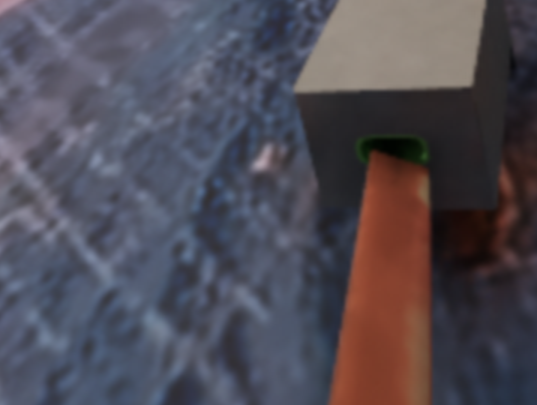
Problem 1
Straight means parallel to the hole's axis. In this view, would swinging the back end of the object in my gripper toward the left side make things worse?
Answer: No
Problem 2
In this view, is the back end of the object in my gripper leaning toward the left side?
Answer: No
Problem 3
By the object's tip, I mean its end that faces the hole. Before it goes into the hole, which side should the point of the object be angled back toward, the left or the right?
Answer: It should be angled back toward the right.
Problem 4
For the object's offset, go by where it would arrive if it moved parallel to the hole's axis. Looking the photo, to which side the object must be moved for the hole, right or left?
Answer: Left
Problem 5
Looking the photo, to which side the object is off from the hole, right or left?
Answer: Right
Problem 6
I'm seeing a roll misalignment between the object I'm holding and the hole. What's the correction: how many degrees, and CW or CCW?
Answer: 25° CCW
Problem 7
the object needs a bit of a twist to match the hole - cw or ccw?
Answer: ccw
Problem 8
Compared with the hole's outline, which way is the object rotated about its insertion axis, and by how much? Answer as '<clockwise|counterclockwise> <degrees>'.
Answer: clockwise 25
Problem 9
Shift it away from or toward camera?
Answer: Away
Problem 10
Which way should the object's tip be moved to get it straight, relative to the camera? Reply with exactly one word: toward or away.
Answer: toward
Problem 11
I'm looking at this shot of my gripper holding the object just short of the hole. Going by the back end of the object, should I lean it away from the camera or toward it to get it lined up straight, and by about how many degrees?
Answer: Away from the camera, 15°
